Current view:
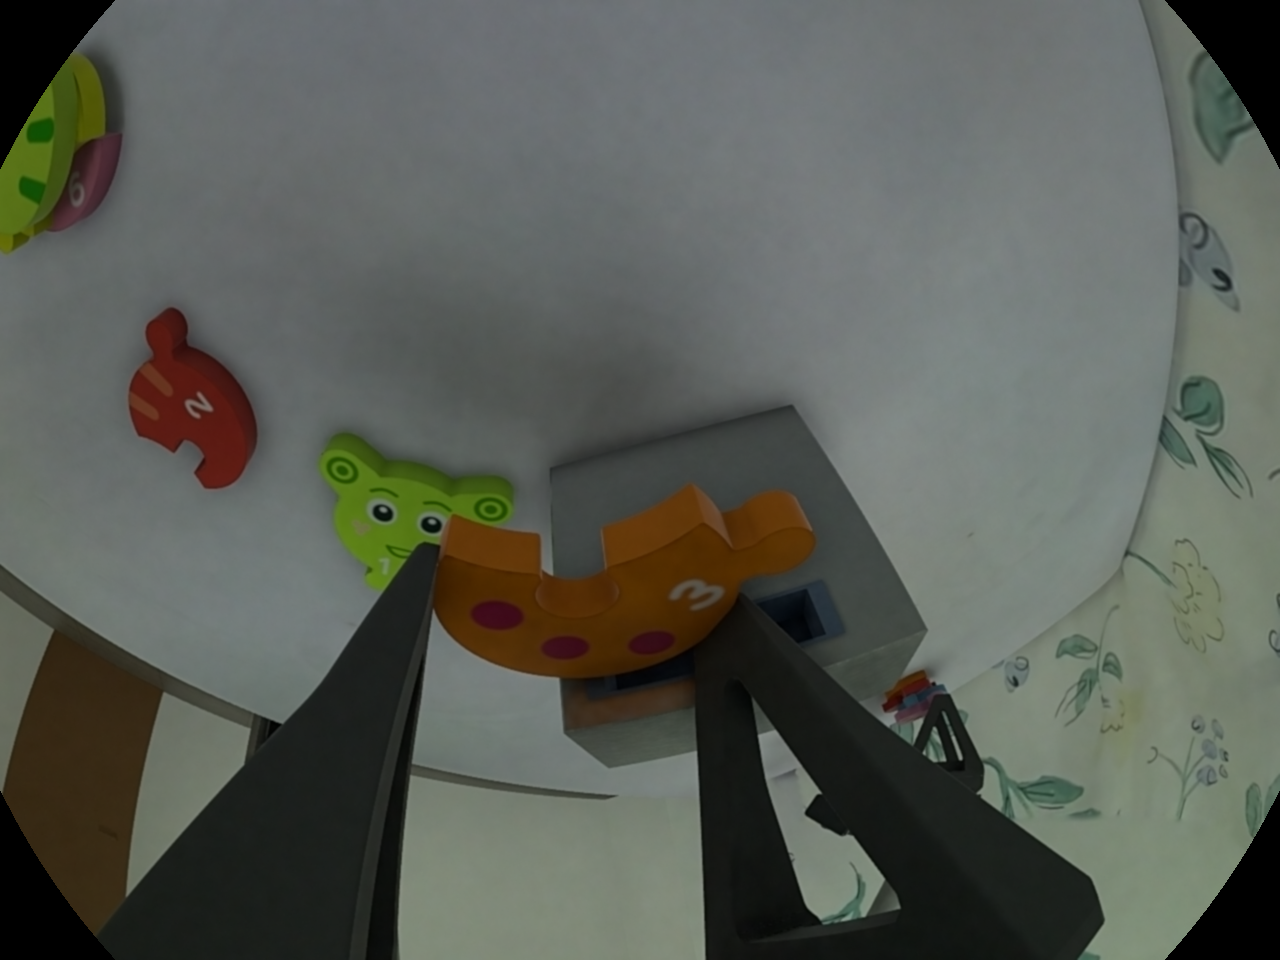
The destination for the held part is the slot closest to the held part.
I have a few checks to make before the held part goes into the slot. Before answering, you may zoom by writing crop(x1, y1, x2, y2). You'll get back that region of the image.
crop(200, 280, 880, 960)
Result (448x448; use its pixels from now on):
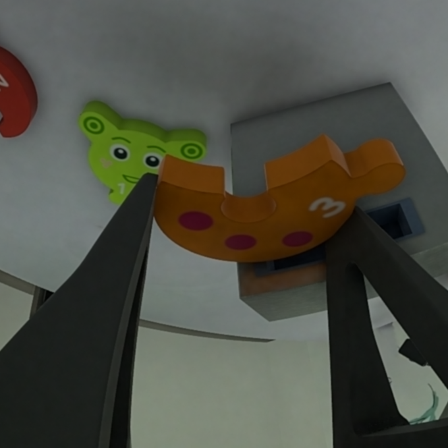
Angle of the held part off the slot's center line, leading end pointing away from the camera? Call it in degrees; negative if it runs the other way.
-1
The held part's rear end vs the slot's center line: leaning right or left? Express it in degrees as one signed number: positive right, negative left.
-1
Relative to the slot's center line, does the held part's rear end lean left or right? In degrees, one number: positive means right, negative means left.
-1
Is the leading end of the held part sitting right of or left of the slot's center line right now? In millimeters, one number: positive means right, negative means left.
-17
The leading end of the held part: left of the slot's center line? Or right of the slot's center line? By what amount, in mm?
17 mm left
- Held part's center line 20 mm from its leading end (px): (260, 213)
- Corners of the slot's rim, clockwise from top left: (263, 239), (399, 203), (412, 233), (267, 271)
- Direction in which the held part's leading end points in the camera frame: [0.24, 0.70, 0.67]
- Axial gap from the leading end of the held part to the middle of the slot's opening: 2 mm
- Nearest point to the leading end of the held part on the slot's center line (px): (335, 235)
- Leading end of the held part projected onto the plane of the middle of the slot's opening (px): (281, 249)
